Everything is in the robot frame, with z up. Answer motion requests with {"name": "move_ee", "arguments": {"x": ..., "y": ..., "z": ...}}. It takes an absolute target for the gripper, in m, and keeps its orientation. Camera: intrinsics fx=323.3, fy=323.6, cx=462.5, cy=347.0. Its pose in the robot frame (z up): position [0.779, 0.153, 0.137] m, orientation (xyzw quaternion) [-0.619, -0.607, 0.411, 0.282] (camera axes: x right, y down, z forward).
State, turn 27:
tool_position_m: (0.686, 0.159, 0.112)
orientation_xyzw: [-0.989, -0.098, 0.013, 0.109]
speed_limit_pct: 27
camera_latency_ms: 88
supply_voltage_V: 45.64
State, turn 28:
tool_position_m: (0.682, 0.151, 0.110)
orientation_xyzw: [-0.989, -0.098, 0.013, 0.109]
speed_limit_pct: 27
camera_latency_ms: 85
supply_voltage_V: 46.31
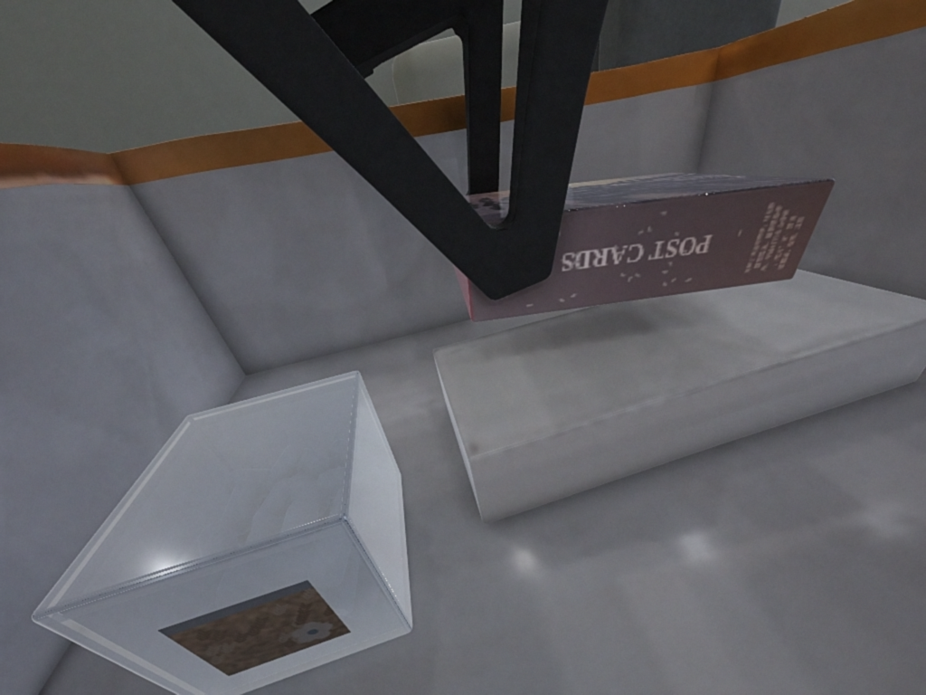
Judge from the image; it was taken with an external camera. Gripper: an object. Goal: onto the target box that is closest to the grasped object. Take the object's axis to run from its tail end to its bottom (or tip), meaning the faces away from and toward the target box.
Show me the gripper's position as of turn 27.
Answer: (0.686, 0.159, 0.112)
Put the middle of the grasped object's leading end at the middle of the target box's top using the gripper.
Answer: {"name": "move_ee", "arguments": {"x": 0.686, "y": 0.173, "z": 0.088}}
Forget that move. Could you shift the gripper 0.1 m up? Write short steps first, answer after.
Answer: Now at (0.682, 0.151, 0.110)
Move by (0.000, 0.000, 0.100)
x: 0.682 + 0.000 = 0.682
y: 0.151 + 0.000 = 0.151
z: 0.110 + 0.100 = 0.210
Final answer: {"name": "move_ee", "arguments": {"x": 0.682, "y": 0.151, "z": 0.210}}
